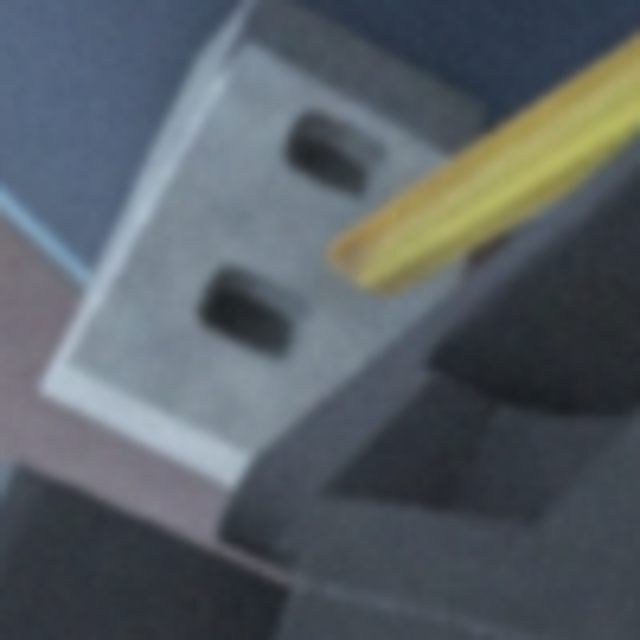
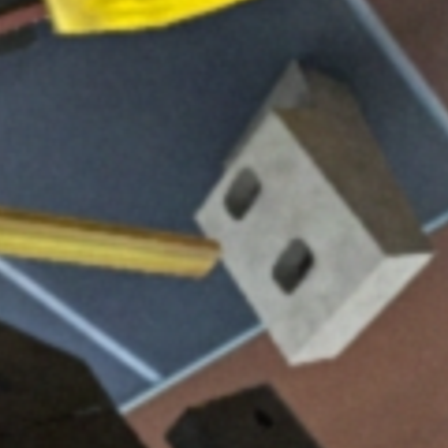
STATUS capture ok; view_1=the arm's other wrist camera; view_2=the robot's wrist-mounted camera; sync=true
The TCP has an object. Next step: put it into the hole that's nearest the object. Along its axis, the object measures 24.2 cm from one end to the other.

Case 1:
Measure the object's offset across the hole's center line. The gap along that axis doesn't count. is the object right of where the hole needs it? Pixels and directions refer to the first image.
yes
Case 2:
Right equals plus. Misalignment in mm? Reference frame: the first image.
4.8 mm
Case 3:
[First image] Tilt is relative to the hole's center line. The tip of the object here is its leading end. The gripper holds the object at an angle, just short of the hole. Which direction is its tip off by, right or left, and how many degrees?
Left, 8 degrees
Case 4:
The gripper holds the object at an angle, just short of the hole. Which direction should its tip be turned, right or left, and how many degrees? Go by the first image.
Right, 8 degrees
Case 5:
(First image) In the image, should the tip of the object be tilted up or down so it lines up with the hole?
up
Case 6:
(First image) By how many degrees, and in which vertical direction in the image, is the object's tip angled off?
4° down
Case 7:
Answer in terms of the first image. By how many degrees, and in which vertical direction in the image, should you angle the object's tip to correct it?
4° up
